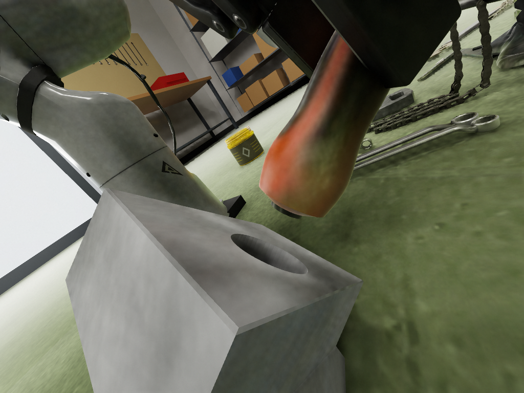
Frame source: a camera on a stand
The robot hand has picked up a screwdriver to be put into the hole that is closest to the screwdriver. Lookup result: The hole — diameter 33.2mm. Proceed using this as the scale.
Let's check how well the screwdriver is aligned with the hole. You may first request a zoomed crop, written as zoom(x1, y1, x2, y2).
zoom(120, 40, 400, 320)
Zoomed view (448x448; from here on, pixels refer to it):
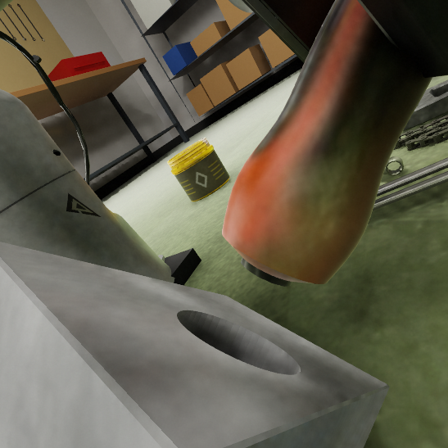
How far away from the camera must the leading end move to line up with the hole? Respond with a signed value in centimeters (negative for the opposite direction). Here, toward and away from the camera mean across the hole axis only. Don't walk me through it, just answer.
0.0
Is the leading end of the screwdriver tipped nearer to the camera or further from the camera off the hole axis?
further
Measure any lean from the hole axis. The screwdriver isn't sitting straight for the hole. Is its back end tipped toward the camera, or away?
Toward
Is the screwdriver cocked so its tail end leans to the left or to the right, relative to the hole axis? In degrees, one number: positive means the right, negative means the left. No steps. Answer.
3
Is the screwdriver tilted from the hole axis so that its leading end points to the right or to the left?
left
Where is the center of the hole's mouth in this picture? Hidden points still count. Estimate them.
(238, 338)
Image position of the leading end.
(265, 272)
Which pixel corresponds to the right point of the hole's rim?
(300, 367)
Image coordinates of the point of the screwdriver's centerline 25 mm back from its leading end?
(311, 179)
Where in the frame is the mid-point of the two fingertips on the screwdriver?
(409, 44)
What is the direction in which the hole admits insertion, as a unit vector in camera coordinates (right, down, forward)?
[-0.40, 0.92, 0.00]
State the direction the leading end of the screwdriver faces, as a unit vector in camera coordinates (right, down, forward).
[-0.40, 0.89, 0.24]
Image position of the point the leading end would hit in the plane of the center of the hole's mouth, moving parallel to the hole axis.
(237, 338)
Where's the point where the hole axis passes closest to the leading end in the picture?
(266, 272)
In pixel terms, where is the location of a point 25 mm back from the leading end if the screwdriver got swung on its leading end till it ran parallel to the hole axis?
(305, 180)
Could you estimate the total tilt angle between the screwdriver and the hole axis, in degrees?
14
